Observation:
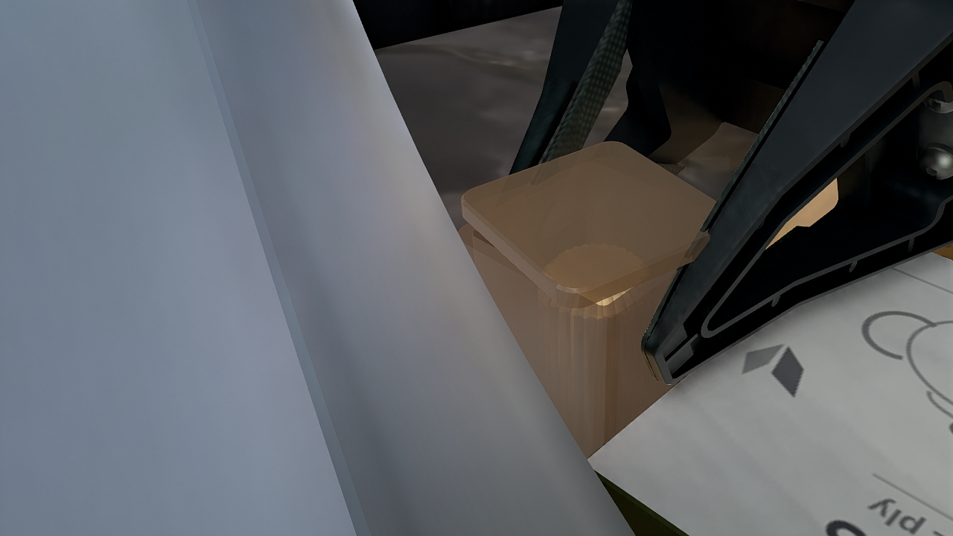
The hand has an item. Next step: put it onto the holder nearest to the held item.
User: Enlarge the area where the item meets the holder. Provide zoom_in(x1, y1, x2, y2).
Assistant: zoom_in(300, 0, 820, 520)
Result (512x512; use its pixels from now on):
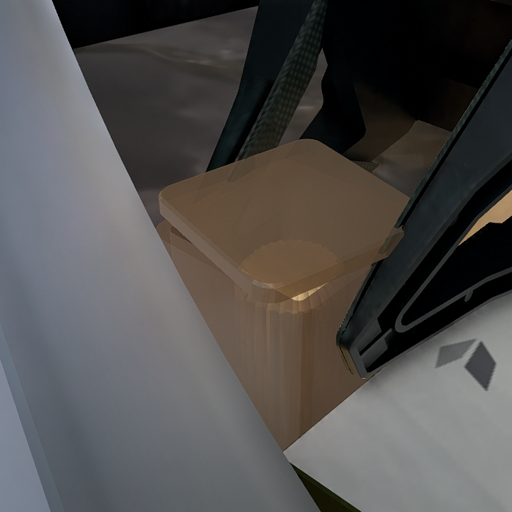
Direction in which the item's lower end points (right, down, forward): [0.07, 0.80, 0.59]
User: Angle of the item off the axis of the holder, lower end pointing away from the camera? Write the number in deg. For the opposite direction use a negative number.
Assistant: 0
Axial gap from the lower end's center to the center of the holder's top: 2 mm
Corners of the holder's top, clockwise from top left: (145, 230), (280, 153), (437, 219), (301, 319)
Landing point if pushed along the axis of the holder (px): (290, 227)
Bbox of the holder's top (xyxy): [145, 153, 437, 319]
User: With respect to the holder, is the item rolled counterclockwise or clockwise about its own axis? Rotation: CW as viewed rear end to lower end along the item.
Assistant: Clockwise
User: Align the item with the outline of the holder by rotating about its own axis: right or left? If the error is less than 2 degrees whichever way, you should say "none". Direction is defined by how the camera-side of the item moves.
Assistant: Right
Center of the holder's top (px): (289, 225)
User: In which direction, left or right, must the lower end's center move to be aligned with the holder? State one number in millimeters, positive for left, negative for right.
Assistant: 0
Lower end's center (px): (290, 219)
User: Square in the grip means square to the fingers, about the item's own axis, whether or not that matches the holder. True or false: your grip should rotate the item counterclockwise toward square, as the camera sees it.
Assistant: True
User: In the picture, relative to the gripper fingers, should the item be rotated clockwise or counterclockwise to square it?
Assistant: It should be rotated counterclockwise.
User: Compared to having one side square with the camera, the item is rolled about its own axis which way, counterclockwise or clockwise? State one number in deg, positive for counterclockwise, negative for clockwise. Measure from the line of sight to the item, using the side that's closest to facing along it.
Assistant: 36
